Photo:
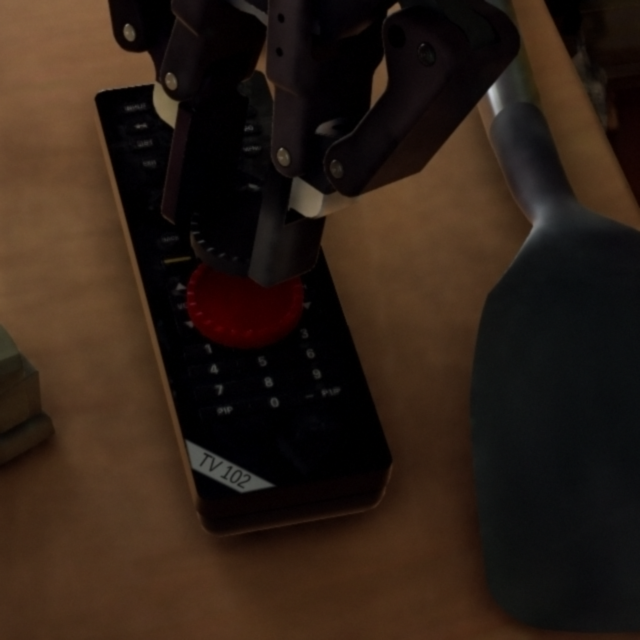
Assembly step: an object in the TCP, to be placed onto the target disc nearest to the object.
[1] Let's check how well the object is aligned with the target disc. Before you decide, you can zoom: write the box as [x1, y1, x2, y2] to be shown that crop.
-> [110, 170, 350, 410]
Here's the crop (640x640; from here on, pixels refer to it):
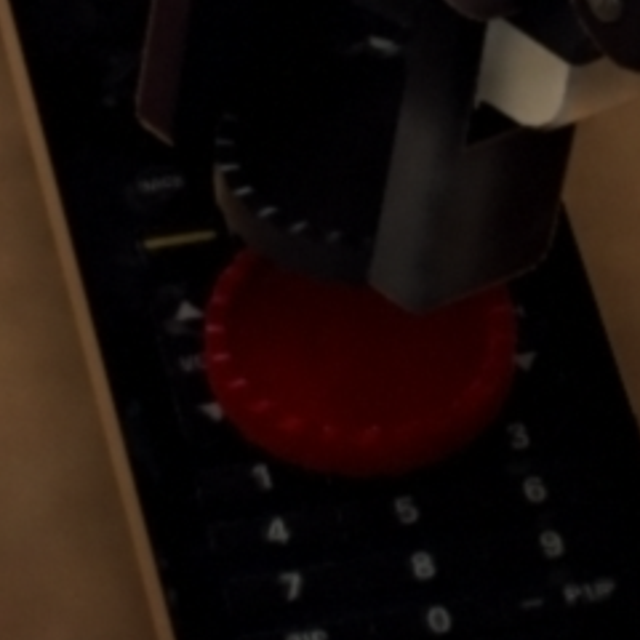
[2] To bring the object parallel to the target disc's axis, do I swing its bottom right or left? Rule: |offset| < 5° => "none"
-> none
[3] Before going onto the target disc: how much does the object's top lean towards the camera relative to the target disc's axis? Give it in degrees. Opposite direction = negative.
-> -7
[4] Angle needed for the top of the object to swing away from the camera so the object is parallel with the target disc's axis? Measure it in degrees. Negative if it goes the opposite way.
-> -7
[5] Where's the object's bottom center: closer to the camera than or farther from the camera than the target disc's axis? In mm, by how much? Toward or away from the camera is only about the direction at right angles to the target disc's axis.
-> Farther, 9.1 mm
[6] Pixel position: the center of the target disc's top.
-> [361, 323]
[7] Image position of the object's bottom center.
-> [371, 187]
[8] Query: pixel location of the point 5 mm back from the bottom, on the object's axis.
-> [371, 151]
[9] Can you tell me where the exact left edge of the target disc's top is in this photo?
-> [204, 318]
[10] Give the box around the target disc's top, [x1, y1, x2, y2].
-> [205, 207, 514, 441]
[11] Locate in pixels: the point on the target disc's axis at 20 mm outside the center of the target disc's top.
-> [365, 196]
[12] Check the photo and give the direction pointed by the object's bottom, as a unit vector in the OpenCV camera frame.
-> [-0.03, 0.73, 0.68]
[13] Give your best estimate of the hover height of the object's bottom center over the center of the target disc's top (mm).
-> 11.4 mm
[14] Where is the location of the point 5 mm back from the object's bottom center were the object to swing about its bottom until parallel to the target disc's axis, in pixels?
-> [372, 155]
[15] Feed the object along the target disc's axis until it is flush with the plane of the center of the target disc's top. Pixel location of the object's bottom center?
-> [369, 259]
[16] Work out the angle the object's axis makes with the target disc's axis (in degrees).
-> 7°
